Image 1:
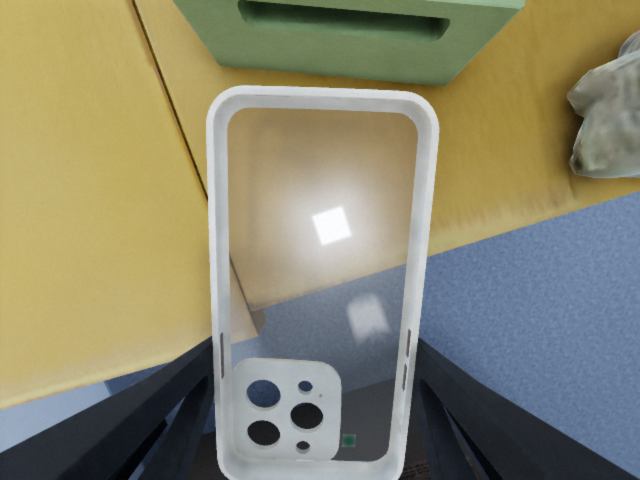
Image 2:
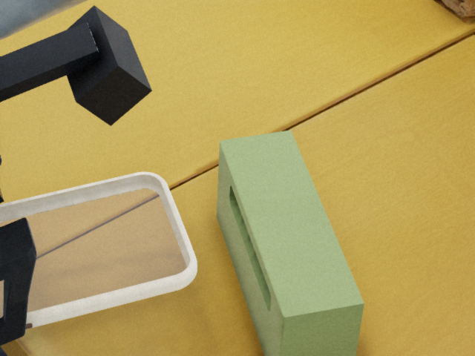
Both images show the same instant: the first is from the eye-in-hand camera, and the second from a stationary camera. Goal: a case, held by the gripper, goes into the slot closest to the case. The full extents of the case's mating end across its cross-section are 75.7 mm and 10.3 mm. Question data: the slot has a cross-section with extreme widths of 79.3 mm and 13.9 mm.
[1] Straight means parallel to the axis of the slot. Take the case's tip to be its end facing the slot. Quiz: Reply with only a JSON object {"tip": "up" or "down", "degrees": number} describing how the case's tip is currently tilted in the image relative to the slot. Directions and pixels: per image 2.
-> {"tip": "up", "degrees": 5}
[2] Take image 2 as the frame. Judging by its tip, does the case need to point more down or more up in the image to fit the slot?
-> down
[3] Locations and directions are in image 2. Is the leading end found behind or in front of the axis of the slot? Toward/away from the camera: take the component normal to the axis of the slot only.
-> In front
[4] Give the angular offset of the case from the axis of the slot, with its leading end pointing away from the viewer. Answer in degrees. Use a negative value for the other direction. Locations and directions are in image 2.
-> -1
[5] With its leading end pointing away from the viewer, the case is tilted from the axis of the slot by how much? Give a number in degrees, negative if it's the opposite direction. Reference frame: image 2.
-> -1
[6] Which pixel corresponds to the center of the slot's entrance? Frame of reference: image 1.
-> (342, 22)
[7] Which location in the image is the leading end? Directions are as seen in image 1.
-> (323, 90)
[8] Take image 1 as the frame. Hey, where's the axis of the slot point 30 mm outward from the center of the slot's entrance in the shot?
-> (335, 103)
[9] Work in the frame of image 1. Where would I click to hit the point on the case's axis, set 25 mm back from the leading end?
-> (320, 169)
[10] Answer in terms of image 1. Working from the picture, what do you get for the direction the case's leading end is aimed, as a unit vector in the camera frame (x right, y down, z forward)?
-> [0.03, -0.98, -0.17]
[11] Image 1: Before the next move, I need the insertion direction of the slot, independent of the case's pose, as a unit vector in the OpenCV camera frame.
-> [0.09, -0.99, -0.11]
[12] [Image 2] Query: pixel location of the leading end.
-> (182, 223)
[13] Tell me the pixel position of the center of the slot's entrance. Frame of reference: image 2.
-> (249, 246)
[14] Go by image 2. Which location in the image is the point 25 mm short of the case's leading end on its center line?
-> (132, 235)
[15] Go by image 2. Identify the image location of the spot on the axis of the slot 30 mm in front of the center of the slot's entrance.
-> (191, 256)
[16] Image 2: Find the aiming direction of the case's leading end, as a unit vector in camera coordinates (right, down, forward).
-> [0.95, -0.23, 0.20]
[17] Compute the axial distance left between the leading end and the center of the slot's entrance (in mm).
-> 33.9
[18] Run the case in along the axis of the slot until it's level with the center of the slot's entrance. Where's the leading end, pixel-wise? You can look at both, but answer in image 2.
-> (249, 212)
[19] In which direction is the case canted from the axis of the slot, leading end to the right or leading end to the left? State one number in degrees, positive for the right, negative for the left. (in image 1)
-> -3
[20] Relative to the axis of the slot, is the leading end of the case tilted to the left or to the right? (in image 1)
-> Left
